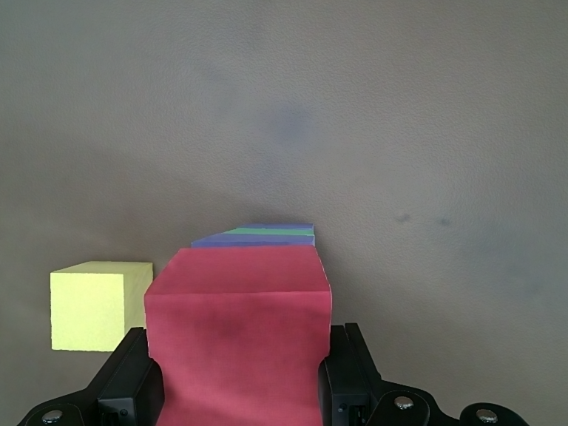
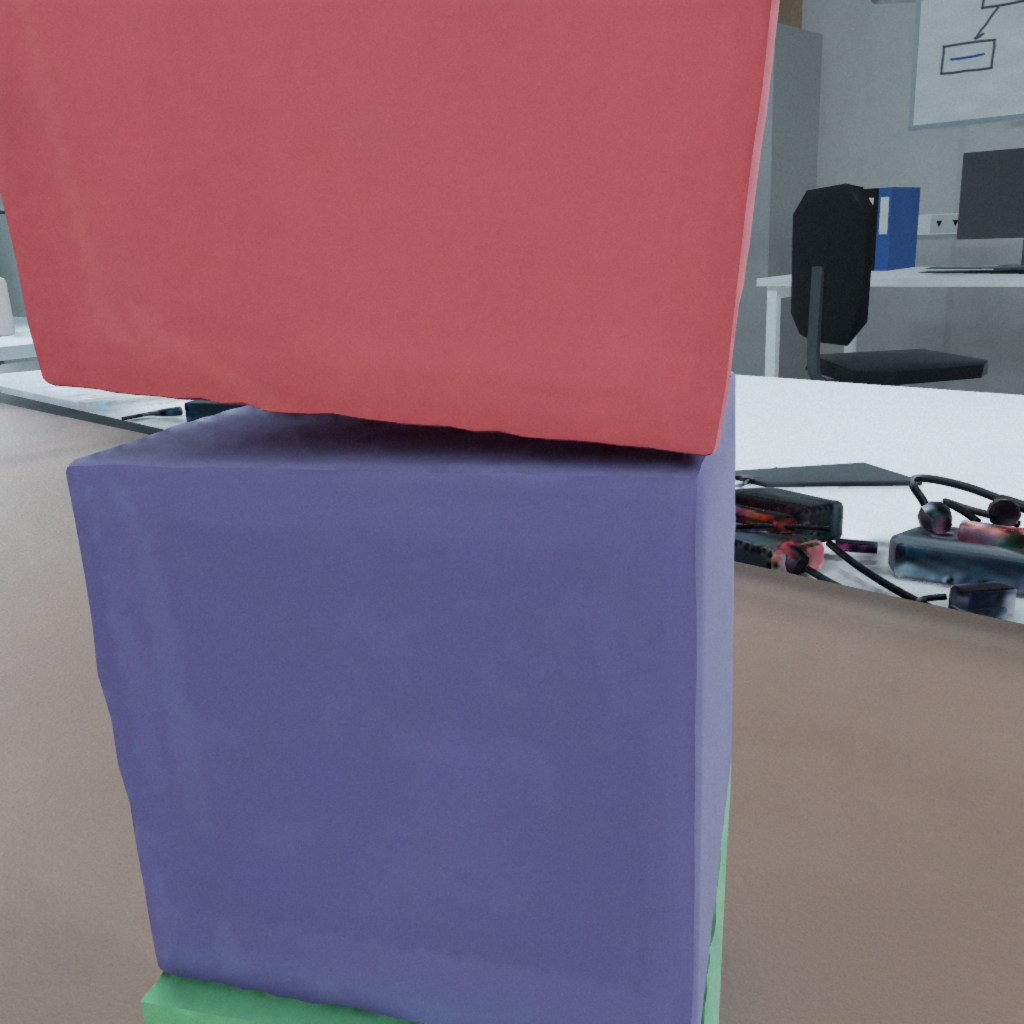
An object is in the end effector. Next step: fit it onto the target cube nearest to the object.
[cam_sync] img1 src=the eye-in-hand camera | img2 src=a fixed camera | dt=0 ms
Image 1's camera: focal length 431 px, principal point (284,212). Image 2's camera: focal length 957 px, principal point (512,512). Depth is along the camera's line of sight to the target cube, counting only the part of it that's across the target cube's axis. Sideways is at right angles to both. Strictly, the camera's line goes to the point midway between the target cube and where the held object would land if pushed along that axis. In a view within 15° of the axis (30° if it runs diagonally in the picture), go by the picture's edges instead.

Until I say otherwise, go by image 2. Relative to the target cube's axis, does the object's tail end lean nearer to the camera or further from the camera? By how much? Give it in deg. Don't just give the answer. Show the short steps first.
If it were straight, the object would be seen about 85° from end-on
It's seen about 74° from end-on
Its tail end leans 85 - 74 = 11° nearer to the camera, so its leading end points further from the camera
Answer: Nearer, 11°
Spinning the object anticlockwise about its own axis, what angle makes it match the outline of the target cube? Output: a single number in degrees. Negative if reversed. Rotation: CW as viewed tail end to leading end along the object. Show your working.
Across its leading end, its midline runs from (210,310) to (733,358)
Matched to the target cube, that would run from (212,309) to (733,360)
So it's rolled about 1° anticlockwise
Answer: -1
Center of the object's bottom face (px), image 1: (248,308)
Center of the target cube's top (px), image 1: (251,303)
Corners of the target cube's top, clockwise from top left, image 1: (190,239), (313,241), (312,368), (190,364)
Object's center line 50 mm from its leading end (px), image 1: (242,366)
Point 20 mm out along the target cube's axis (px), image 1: (244,315)
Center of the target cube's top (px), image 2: (459,405)
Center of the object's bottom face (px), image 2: (456,333)
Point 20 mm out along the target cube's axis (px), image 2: (448,221)
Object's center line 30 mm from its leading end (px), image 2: (455,30)
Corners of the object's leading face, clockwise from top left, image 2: (40,389), (316,261), (742,294), (718,467)
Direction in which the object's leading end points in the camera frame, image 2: [-0.02, 0.90, 0.44]
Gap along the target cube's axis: 8.1 mm
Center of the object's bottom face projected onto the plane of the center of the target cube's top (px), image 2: (460,406)
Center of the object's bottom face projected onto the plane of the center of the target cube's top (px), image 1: (251,304)
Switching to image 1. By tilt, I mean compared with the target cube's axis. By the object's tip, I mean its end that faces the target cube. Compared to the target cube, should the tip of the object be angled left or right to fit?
Right.
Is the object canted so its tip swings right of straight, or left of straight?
Left
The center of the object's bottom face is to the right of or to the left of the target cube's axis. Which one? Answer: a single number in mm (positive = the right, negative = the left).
0.3
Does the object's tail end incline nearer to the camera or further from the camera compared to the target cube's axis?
Further
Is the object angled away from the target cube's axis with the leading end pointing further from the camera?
No
